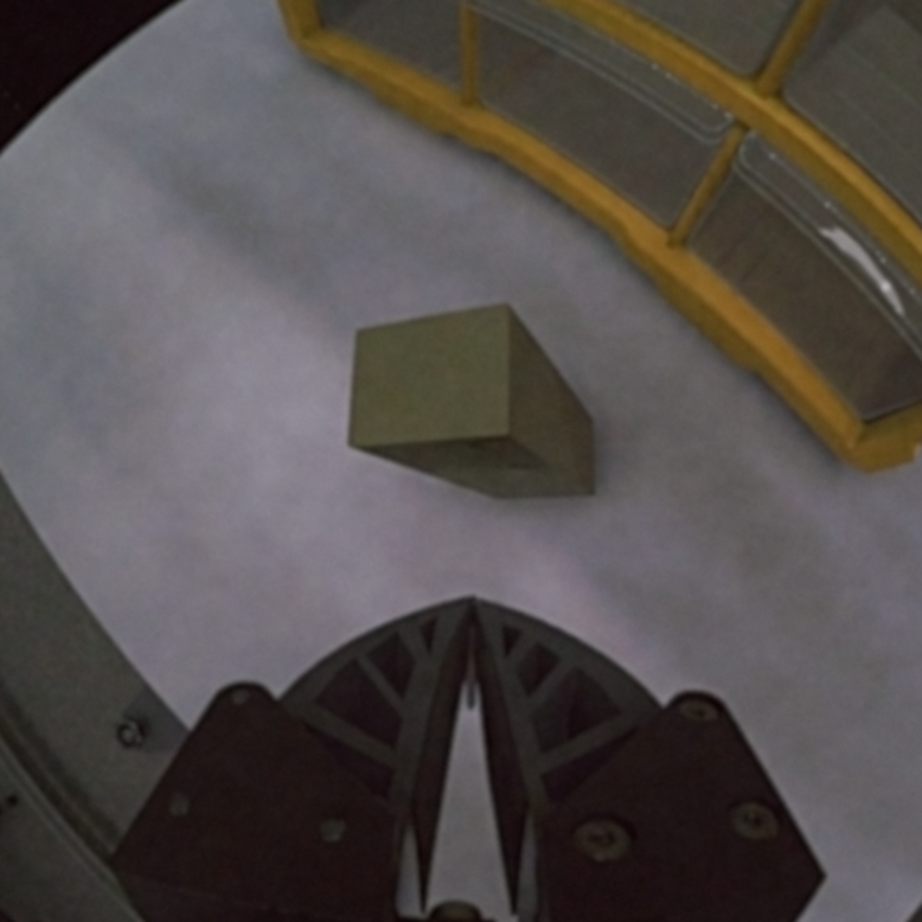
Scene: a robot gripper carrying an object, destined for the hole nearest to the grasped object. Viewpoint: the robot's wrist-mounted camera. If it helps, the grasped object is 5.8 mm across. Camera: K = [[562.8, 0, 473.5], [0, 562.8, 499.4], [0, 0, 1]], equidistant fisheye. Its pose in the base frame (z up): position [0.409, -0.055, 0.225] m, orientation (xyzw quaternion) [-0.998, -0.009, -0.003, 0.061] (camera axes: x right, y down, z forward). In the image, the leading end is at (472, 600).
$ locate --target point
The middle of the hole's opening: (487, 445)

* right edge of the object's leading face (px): (486, 600)
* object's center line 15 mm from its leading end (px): (471, 668)
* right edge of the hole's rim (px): (506, 446)
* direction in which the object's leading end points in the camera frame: [0.02, -0.99, 0.12]
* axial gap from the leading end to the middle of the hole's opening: 34.9 mm
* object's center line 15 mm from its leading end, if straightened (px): (471, 668)
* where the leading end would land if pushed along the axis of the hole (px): (475, 443)
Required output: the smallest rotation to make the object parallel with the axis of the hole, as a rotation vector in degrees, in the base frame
[0, 0, 0]
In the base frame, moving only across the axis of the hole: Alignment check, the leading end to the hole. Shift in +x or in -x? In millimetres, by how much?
2.6 mm +x
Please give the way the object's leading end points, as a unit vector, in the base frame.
[0.00, 1.00, 0.00]
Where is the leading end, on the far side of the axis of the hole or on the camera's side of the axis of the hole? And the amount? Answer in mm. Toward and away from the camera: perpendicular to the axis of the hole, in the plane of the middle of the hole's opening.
2.4 mm to the camera's side
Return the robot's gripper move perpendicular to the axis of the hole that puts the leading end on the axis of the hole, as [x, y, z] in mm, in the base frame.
[2.6, 0.0, -2.3]
